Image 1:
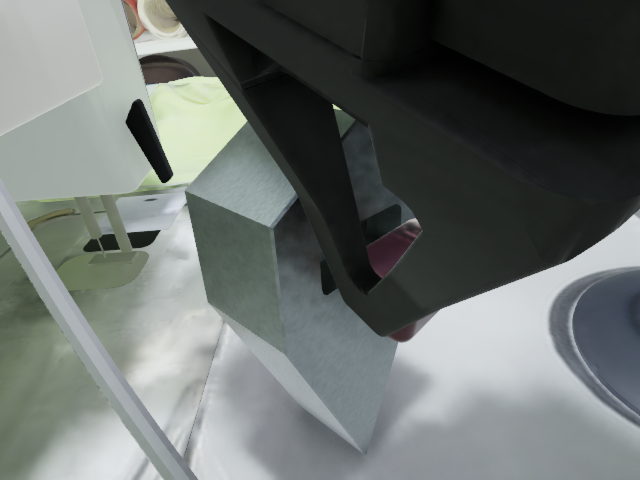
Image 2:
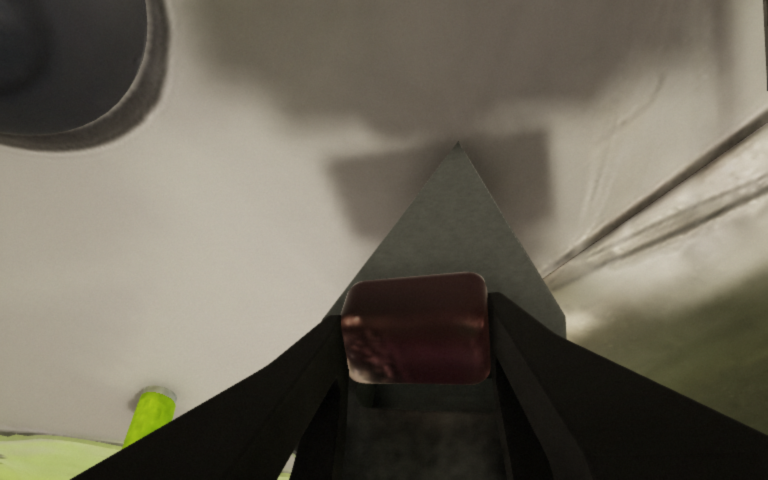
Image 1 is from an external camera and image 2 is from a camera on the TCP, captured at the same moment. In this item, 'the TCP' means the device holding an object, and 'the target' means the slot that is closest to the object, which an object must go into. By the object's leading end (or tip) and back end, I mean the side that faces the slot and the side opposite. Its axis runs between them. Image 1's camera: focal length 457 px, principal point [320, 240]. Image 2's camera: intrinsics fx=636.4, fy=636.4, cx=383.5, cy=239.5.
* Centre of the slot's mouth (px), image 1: [364, 245]
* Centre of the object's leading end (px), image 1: [377, 253]
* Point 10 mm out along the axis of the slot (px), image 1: [394, 257]
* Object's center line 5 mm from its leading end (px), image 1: [392, 262]
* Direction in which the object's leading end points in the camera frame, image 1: [-0.73, -0.43, 0.53]
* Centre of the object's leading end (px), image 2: [421, 364]
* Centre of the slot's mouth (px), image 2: [428, 379]
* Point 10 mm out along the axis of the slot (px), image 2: [420, 356]
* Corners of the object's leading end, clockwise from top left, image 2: [363, 342], [491, 339], [487, 389], [350, 389]
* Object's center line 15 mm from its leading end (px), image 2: [407, 317]
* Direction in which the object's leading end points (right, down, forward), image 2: [0.23, 0.78, 0.58]
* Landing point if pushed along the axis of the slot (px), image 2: [424, 373]
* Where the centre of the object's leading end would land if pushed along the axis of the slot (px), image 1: [367, 249]
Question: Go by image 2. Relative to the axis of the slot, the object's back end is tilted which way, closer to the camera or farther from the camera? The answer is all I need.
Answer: Farther
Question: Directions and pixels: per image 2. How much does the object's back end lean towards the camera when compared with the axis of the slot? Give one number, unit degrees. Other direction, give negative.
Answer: -9
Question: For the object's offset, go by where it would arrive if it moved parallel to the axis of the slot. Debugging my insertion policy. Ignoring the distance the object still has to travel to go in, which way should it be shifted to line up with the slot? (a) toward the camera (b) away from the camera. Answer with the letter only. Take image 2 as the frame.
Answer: a
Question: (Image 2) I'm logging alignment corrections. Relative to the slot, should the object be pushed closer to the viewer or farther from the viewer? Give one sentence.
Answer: It should be pushed closer to the viewer.
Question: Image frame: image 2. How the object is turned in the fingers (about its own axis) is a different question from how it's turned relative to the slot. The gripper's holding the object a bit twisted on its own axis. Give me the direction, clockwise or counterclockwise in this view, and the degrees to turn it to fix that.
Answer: Counterclockwise, 9°
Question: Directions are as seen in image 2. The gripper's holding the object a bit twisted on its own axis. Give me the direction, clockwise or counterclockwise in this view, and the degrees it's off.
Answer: Clockwise, 9°
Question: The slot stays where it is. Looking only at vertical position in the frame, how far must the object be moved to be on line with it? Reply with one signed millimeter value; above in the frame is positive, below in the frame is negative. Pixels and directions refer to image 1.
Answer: +0.7 mm
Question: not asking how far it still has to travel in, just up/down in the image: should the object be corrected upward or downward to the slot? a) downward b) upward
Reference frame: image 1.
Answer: b
